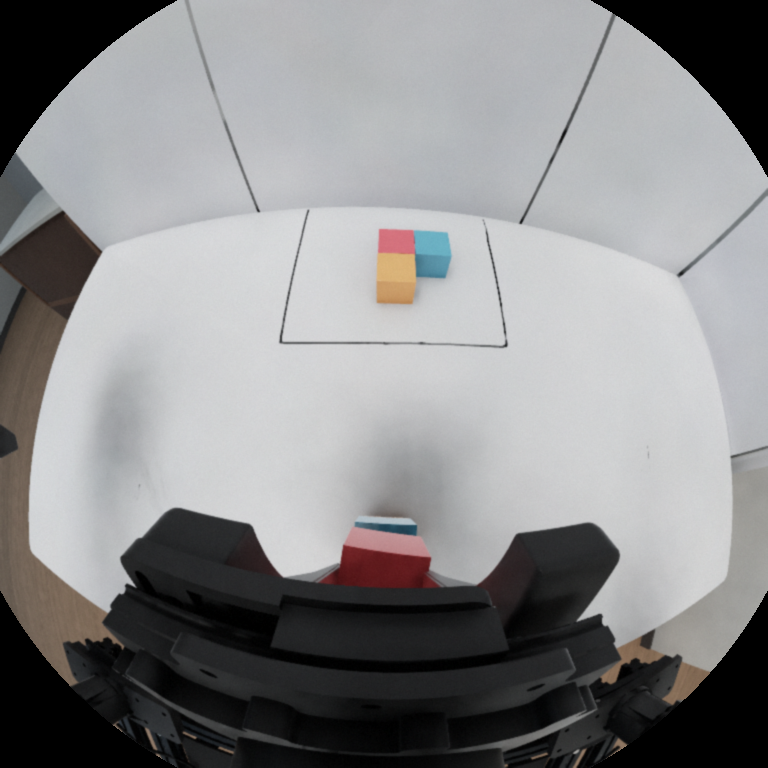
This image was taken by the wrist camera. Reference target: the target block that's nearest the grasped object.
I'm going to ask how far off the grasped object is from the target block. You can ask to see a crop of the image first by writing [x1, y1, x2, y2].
[320, 480, 460, 620]
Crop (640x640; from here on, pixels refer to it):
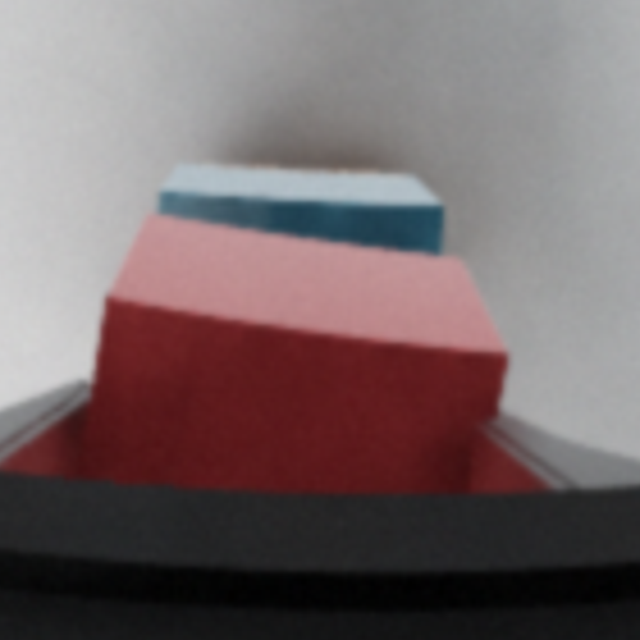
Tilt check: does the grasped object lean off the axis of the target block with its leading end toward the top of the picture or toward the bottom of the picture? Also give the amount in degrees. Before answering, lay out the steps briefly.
Leading end at (279, 381)
30 mm back along its center line: (277, 470)
If it were straight, that would be at (281, 449)
The difference has a component of 21.8 px toward the bottom of the picture
At about 8.43 px/mm, that's 21.8 / 8.43 = 2.6 mm
Its rear end leans asin(2.6 / 30) = 5° that way, so its leading end points toward the top of the picture
So: Up, 5 degrees
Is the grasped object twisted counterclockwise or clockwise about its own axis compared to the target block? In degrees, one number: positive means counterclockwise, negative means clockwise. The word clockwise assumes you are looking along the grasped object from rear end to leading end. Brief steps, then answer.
Across its leading end, its midline runs from (123, 355) to (434, 400)
Matched to the target block, that would run from (121, 369) to (436, 386)
So it's rolled about 6° clockwise
So: -6
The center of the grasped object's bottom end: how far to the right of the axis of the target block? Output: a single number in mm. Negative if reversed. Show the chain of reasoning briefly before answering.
Leading end at (279, 381), target block at (293, 335)
Gap along the axis ≈ 18.5 mm
Pushed straight on, it lands at (278, 348)
Its miss has a component of 15.0 px left
Scale that way ≈ 7.22 px/mm
Offset = 15.0 / 7.22 = 2.1 mm
So: -2.1
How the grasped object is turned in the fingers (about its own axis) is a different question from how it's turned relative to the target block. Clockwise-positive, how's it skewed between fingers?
+7°
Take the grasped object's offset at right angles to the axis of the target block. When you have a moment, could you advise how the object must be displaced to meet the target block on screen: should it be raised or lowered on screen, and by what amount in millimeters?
Raised, 2.0 mm
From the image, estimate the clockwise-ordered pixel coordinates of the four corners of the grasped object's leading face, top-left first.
(146, 211), (461, 257), (407, 532), (101, 488)
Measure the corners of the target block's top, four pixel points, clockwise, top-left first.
(156, 189), (445, 204), (428, 469), (141, 456)
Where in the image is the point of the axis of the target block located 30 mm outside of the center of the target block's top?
(297, 389)
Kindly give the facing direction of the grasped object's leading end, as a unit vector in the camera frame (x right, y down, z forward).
[0.00, 0.25, 0.97]
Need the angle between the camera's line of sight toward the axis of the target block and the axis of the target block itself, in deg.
13 degrees
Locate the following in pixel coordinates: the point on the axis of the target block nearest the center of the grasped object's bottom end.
(295, 366)
